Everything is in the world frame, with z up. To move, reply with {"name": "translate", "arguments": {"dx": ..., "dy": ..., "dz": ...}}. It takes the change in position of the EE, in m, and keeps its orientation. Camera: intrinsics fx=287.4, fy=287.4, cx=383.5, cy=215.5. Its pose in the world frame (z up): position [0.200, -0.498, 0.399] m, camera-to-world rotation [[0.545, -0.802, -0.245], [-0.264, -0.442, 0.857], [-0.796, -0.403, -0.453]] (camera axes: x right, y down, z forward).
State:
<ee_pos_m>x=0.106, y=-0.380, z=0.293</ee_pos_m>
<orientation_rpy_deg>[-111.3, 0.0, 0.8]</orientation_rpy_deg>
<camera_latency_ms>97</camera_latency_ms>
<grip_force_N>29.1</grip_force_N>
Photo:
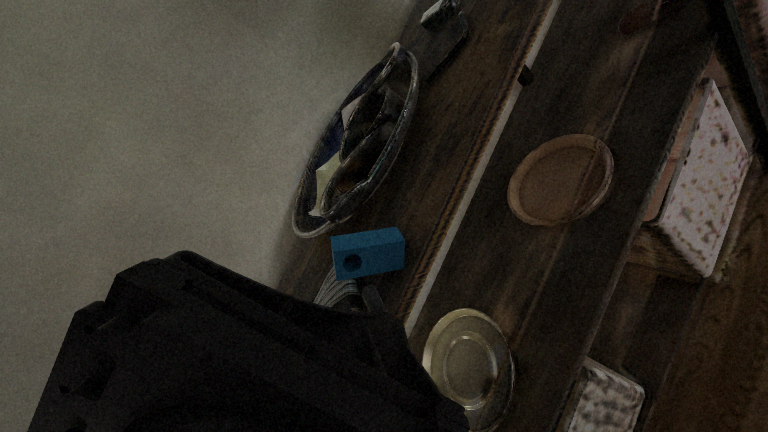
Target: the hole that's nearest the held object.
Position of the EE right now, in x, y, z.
x=0.106, y=-0.380, z=0.293
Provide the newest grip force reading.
29.1 N
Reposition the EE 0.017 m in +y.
{"name": "translate", "arguments": {"dx": 0.000, "dy": 0.017, "dz": 0.000}}
